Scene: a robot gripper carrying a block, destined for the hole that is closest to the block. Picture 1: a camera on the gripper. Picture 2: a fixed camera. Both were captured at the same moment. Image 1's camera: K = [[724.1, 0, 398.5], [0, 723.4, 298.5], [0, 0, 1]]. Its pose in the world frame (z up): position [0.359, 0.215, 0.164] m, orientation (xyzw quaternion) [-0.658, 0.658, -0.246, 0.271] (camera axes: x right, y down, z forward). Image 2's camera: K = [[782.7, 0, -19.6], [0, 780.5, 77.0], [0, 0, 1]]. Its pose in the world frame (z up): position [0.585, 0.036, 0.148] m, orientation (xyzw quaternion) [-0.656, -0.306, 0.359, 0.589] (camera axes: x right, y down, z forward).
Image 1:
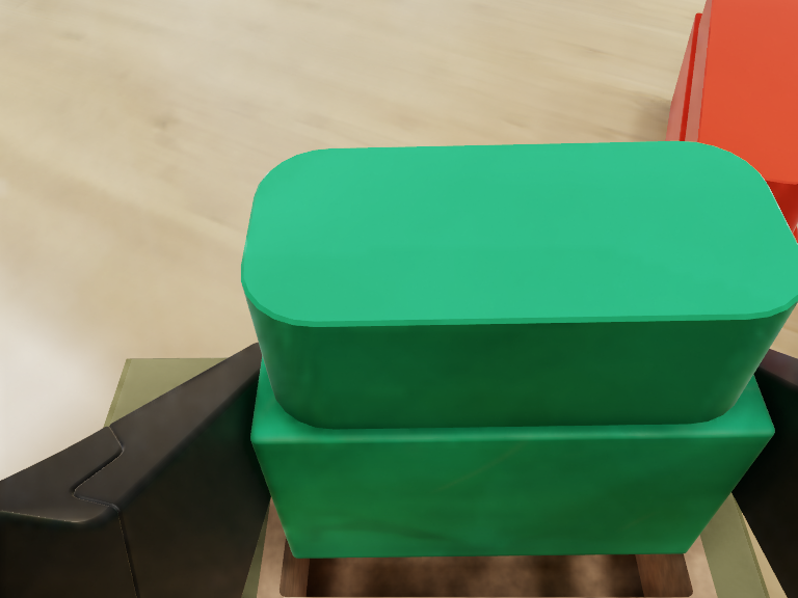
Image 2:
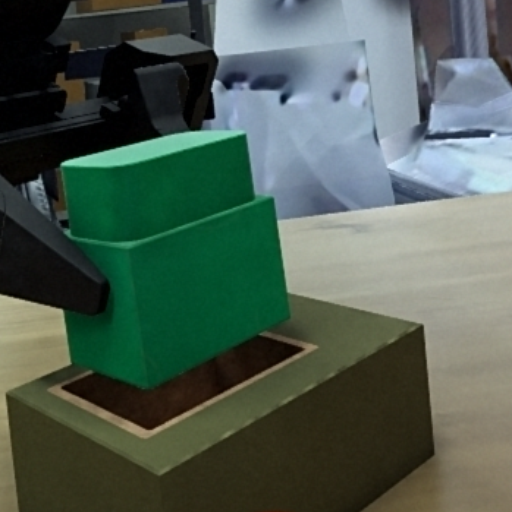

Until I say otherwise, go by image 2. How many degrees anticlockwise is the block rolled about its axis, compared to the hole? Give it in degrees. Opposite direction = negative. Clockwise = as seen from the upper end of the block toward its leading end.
+1
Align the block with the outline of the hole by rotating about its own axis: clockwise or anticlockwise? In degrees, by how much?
1 degree clockwise
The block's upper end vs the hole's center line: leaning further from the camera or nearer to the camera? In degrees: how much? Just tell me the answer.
1 degree further
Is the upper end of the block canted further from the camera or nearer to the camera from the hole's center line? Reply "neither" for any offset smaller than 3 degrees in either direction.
neither
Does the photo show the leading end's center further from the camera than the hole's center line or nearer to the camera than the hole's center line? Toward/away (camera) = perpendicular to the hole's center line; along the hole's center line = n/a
nearer
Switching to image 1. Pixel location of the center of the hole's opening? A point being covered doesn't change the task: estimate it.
(477, 495)
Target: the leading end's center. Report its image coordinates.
(482, 466)
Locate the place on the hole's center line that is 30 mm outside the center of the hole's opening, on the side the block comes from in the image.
(487, 399)
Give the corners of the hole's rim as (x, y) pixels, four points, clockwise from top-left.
(301, 412), (645, 409), (694, 597), (278, 597)
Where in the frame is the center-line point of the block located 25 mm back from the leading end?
(492, 386)
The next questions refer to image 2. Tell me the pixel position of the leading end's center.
(183, 339)
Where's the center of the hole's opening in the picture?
(185, 367)
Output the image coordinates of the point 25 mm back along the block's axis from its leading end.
(171, 257)
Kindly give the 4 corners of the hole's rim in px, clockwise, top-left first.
(58, 387), (211, 320), (307, 348), (149, 431)
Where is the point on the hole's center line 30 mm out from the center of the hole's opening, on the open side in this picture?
(175, 269)
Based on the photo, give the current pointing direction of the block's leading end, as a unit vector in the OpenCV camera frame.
[0.14, 0.99, 0.01]
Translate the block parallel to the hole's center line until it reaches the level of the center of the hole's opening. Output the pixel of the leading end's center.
(186, 369)
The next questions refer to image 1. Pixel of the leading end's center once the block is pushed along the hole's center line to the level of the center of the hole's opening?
(479, 491)
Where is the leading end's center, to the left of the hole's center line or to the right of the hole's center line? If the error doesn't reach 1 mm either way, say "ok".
ok
